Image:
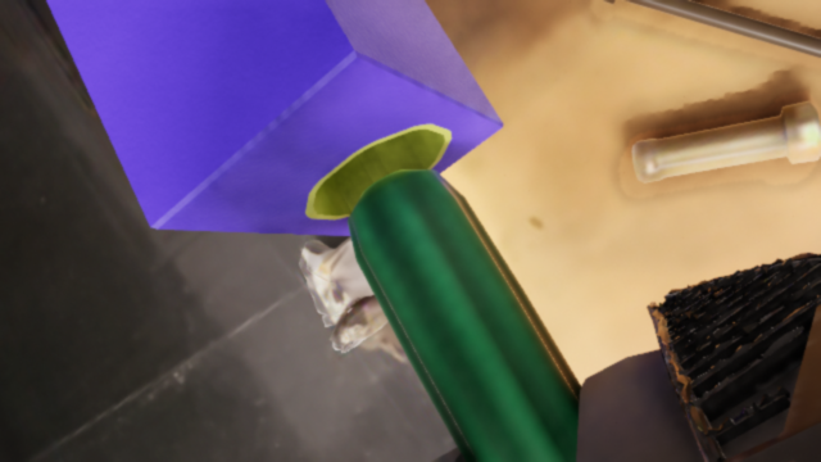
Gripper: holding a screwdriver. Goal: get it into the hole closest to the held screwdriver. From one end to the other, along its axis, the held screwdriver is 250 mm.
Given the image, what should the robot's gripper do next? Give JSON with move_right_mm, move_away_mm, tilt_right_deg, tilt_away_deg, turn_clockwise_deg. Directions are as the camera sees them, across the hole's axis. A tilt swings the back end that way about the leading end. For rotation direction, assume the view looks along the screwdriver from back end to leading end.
{"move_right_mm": 0.0, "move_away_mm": -1.8, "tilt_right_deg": 0, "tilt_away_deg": -6, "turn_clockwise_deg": 0}
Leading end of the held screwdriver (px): (384, 184)
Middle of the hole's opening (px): (379, 175)
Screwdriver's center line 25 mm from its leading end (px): (452, 301)
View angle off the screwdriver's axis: 77°
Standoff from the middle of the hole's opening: 1.3 mm
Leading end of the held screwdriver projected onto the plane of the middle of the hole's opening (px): (381, 178)
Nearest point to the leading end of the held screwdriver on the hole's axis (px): (382, 181)
